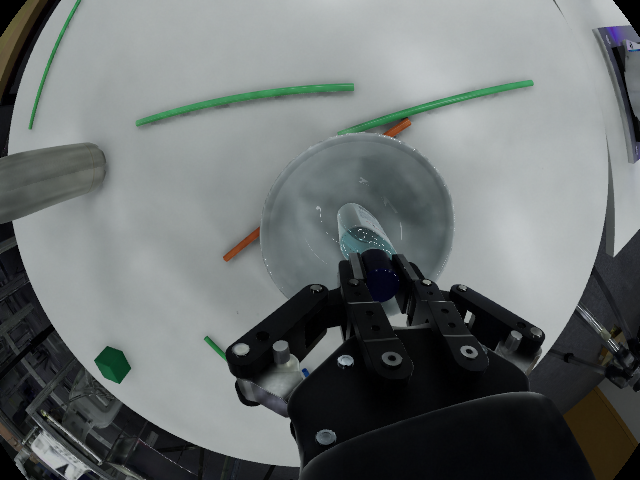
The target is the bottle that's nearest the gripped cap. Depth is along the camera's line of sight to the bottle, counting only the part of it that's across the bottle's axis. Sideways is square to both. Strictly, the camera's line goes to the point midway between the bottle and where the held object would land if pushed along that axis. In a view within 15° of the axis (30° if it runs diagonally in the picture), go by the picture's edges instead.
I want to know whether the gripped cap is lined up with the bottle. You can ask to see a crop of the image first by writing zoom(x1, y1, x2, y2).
zoom(320, 220, 420, 320)
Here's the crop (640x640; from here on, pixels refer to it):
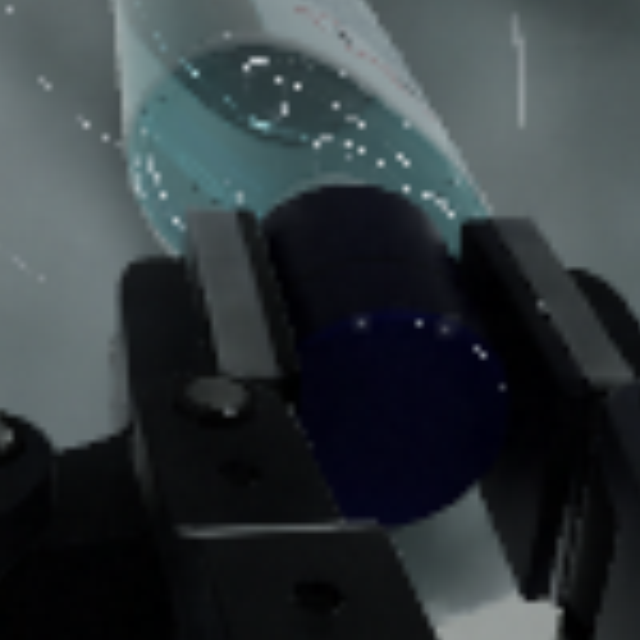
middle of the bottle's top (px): (329, 239)
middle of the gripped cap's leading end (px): (339, 284)
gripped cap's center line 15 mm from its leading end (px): (363, 362)
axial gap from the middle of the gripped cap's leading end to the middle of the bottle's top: 11.0 mm
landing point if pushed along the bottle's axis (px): (324, 242)

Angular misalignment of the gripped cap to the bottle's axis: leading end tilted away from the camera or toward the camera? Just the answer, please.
toward
